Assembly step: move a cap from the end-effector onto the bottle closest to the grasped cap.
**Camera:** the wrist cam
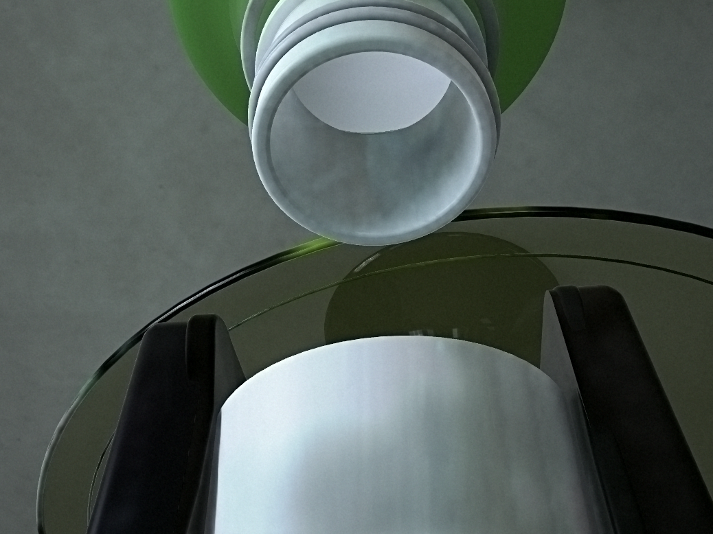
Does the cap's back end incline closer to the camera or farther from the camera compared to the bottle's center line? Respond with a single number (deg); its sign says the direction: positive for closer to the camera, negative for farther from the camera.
-10
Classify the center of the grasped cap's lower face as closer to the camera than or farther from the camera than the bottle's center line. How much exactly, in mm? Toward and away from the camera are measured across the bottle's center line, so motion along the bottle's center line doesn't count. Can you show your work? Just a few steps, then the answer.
Leading end at [392, 439], bottle at [374, 151]
Gap along the axis ≈ 27.2 mm
Pushed straight on, it lands at [380, 245]
Its miss has a component of 94.3 px farther from the camera
Scale that way ≈ 7.58 px/mm
Offset = 94.3 / 7.58 = 12.4 mm
=> Farther, 12.4 mm
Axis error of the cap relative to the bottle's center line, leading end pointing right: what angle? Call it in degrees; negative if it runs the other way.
0
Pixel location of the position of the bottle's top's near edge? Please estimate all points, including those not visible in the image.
[367, 33]
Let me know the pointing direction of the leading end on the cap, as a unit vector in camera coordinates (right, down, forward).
[-0.03, -0.70, 0.72]
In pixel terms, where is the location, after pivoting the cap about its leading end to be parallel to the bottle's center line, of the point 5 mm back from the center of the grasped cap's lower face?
[395, 490]
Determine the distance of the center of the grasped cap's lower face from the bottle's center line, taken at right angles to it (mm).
12.4 mm
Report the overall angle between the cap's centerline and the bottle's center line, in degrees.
10°
